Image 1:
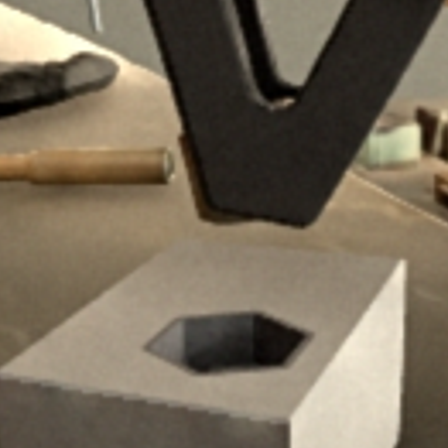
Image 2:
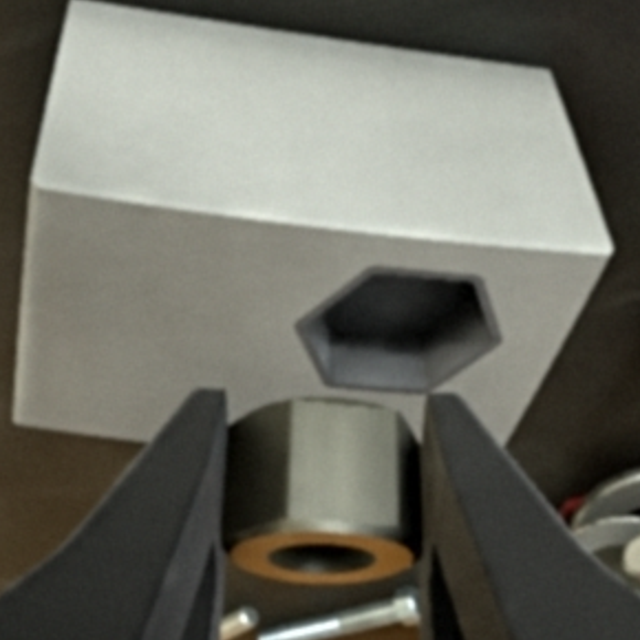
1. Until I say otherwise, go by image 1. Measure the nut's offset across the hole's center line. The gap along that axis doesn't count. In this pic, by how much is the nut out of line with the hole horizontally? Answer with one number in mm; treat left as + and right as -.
-5.9 mm
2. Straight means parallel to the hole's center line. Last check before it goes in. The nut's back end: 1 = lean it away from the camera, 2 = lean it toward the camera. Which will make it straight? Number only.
2
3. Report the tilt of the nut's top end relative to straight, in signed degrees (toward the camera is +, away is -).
-6°
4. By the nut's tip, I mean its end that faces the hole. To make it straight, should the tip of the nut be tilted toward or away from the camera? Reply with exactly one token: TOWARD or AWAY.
AWAY
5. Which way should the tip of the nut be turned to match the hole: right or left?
Left
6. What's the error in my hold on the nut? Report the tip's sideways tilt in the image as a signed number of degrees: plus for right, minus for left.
11°
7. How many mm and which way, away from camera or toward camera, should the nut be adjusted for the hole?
8.6 mm toward the camera.
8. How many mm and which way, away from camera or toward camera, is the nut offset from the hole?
8.6 mm away from the camera.
